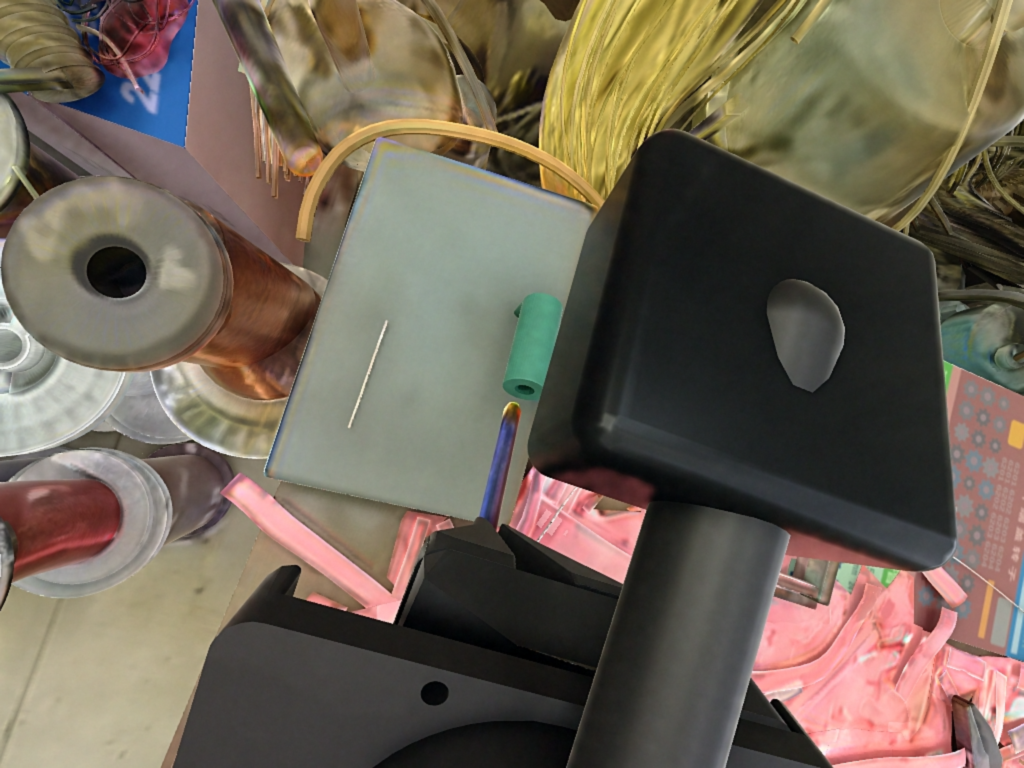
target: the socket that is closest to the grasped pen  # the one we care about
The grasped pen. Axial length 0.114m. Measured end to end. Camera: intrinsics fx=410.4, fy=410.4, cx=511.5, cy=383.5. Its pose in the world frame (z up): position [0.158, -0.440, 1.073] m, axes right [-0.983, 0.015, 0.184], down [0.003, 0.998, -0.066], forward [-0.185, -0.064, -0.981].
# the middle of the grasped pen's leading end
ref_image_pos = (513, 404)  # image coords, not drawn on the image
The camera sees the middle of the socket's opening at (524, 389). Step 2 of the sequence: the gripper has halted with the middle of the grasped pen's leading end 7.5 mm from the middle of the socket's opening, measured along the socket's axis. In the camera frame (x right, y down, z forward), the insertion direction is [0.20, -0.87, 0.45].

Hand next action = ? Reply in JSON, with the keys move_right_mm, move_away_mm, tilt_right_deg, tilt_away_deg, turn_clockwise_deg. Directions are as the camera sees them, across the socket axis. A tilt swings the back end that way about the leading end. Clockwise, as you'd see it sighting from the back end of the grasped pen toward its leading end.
{"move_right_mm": 3.6, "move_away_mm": -3.8, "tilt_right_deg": 0, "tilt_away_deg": 8, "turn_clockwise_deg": 0}
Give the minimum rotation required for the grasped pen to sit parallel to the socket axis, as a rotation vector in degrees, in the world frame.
[-7, 2, 1]
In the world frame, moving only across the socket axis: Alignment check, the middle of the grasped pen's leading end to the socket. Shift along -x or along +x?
-x
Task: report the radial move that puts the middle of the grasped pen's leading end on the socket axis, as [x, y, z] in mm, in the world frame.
[-3.1, -0.6, 4.2]
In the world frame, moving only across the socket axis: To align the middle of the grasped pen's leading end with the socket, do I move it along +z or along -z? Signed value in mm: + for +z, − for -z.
+4.2
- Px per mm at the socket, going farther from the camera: 0.9
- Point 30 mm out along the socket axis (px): (512, 446)
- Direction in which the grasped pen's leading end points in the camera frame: [0.19, -0.80, 0.57]
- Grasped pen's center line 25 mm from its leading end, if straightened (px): (503, 452)
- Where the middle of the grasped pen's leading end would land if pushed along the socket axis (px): (516, 391)
